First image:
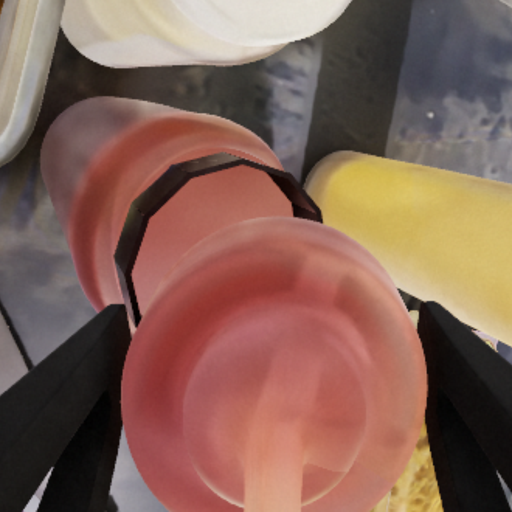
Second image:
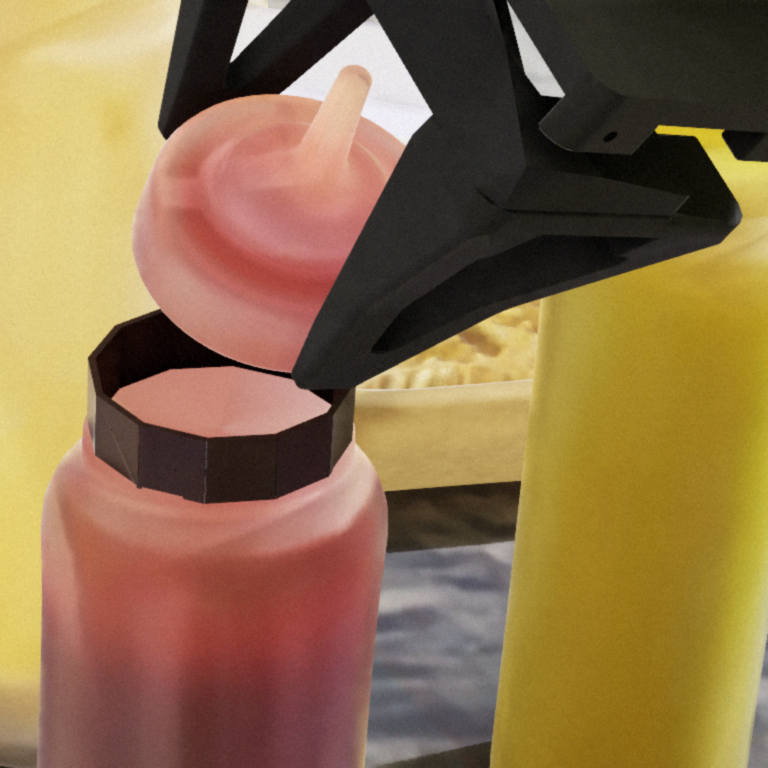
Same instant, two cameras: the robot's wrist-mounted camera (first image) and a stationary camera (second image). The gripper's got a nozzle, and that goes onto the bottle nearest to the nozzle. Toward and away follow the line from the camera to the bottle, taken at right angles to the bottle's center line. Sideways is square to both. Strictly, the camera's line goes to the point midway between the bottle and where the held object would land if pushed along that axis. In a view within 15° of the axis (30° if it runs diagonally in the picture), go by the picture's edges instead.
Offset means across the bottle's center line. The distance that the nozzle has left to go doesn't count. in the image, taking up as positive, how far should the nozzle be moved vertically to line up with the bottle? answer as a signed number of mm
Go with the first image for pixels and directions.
+8 mm
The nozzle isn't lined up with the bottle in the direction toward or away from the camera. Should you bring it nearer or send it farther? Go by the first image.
Nearer
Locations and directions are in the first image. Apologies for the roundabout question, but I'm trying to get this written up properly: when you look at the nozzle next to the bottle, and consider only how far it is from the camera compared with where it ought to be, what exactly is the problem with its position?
It's too far from the camera
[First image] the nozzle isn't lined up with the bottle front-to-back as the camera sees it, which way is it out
back, away from the camera
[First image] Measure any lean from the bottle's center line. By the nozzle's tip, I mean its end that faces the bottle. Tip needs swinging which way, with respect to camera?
Toward the camera.
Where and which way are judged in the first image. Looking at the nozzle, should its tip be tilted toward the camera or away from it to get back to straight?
toward
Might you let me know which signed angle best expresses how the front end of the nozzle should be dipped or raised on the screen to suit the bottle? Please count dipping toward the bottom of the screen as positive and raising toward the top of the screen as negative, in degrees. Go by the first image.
+18°
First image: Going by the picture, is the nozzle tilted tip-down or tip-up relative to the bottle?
tip-up
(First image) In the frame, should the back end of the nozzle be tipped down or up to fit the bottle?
up
